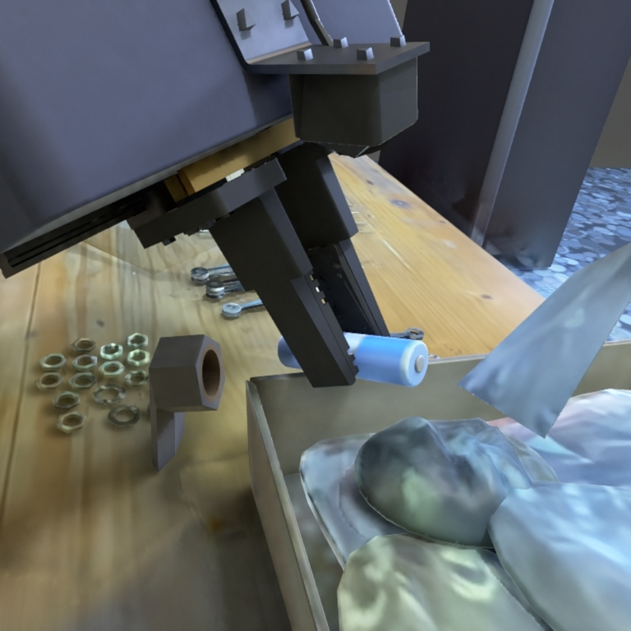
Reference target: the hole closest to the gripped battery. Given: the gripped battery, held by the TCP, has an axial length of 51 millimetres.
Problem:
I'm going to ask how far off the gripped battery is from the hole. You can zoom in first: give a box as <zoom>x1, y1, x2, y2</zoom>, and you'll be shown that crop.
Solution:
<zoom>140, 130, 500, 490</zoom>
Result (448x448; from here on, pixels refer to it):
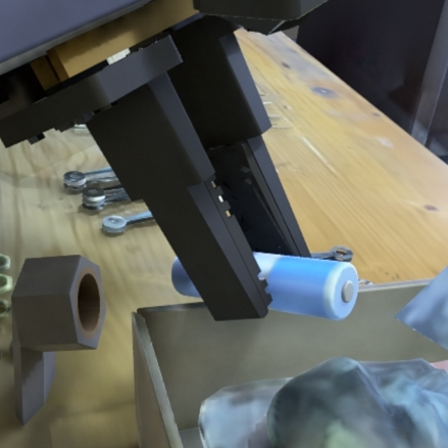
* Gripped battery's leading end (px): x=186, y=270
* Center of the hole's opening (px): x=89, y=302
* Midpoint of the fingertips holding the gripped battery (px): x=264, y=288
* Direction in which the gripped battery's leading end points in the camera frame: [-0.80, -0.08, 0.60]
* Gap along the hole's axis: 30.1 mm
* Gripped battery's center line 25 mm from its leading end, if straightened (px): x=273, y=264
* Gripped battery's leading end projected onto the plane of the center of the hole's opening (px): x=86, y=276
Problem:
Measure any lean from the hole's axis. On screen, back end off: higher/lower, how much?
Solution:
Lower, 10°
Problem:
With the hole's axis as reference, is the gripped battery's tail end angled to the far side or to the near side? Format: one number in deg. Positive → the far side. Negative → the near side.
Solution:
-26
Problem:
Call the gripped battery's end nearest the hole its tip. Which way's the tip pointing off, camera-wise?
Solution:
Away from the camera.
